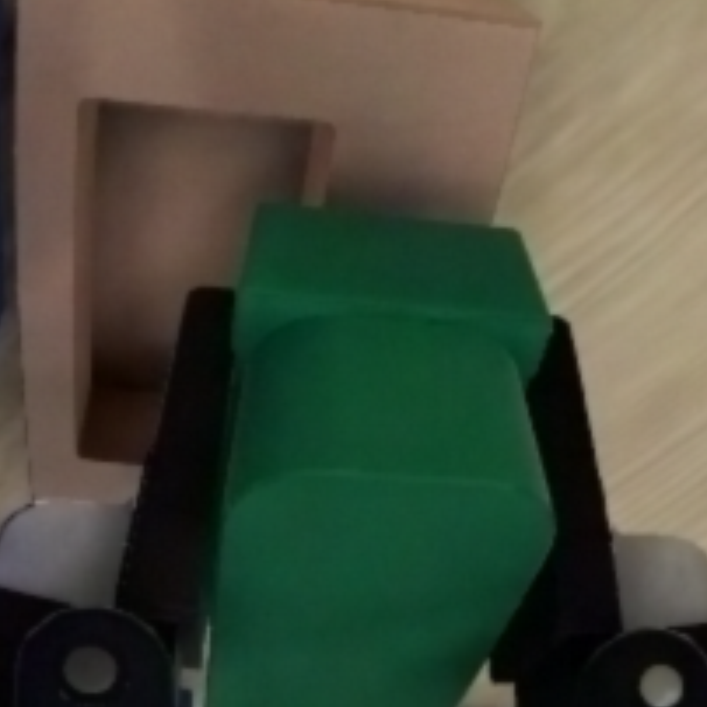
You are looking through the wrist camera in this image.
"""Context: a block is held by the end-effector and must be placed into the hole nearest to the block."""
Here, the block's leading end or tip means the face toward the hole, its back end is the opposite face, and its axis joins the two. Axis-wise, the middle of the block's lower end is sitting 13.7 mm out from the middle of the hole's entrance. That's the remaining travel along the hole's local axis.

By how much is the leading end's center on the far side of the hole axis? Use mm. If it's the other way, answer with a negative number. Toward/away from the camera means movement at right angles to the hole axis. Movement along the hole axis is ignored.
8.0
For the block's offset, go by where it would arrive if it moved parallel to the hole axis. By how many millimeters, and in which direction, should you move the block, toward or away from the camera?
8.0 mm toward the camera
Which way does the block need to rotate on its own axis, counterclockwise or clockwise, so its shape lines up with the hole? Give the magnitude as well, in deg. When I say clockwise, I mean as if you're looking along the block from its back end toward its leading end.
2° clockwise
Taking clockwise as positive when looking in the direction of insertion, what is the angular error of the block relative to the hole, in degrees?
-2°
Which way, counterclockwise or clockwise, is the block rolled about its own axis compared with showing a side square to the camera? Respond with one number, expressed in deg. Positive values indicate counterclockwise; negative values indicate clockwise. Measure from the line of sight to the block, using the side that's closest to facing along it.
-9
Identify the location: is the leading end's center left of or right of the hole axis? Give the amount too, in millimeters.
21.8 mm right
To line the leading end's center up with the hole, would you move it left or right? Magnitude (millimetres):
21.8 mm left
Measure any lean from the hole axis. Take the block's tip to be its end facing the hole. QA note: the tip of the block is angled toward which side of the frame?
Right
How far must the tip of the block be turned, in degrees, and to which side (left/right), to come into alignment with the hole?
7 degrees, left
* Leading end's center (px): (351, 412)
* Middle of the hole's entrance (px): (187, 317)
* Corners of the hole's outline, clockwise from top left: (77, 95), (337, 123), (273, 475), (76, 458)
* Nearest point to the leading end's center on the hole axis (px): (183, 379)
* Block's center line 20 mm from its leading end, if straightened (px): (373, 525)
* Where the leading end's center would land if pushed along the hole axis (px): (339, 350)
